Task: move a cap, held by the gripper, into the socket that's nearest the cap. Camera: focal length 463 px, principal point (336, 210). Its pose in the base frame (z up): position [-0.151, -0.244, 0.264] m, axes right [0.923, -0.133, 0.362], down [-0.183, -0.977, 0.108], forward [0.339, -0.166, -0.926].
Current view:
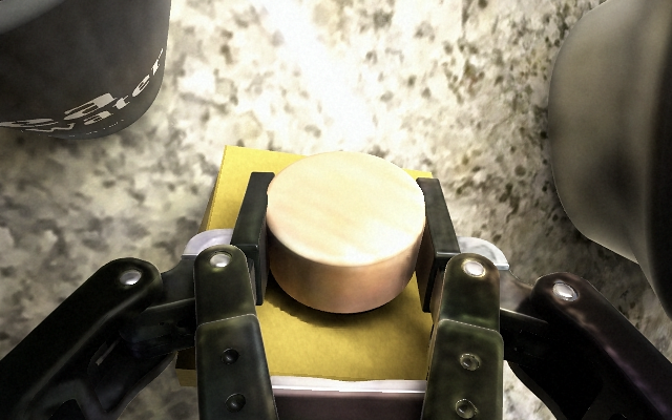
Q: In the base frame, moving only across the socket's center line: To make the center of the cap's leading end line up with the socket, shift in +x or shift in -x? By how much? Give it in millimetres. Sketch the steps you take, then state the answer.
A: Move right ≈ -1.0 mm, along [0.80, -0.44, 0.41]
Move away from the camera ≈ 5.8 mm, along [0.60, 0.58, -0.54]
x: -1.0 × 0.8 + 5.8 × 0.6 = 2.7 mm
So: 2.7 mm +x
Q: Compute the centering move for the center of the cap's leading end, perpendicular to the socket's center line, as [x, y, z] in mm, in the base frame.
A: [2.8, 3.8, -3.6]
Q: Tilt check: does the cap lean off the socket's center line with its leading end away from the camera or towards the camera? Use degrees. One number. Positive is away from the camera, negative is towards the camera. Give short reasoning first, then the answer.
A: Leading end at (342, 251)
20 mm back along its center line: (344, 206)
If it were straight, that would be at (355, 215)
The difference has a component of 6.3 px away from the camera
At about 2.75 px/mm, that's 6.3 / 2.75 = 2.3 mm
Its tail end leans asin(2.3 / 20) = 7° that way, so its leading end points towards the camera
So: -7
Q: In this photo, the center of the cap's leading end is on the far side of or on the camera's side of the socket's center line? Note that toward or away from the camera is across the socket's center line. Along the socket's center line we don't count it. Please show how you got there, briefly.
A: Leading end at (342, 251), socket at (340, 247)
Gap along the axis ≈ 6.7 mm
Pushed straight in, it lands at (338, 262)
Its miss has a component of 14.8 px towards the camera
Scale that way ≈ 2.54 px/mm
Offset = 14.8 / 2.54 = 5.8 mm
So: camera's side
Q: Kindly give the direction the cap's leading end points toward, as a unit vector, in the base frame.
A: [0.08, -0.81, -0.58]
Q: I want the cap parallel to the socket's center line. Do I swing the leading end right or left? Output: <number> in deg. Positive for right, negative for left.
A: -11
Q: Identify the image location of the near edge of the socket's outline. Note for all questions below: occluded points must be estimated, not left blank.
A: (318, 310)
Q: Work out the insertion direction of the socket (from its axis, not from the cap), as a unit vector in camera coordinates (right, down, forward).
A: [-0.17, 0.59, 0.79]
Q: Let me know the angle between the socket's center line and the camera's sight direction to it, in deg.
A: 34
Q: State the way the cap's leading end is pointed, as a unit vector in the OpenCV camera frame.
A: [-0.03, 0.72, 0.69]
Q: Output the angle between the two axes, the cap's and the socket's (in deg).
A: 12
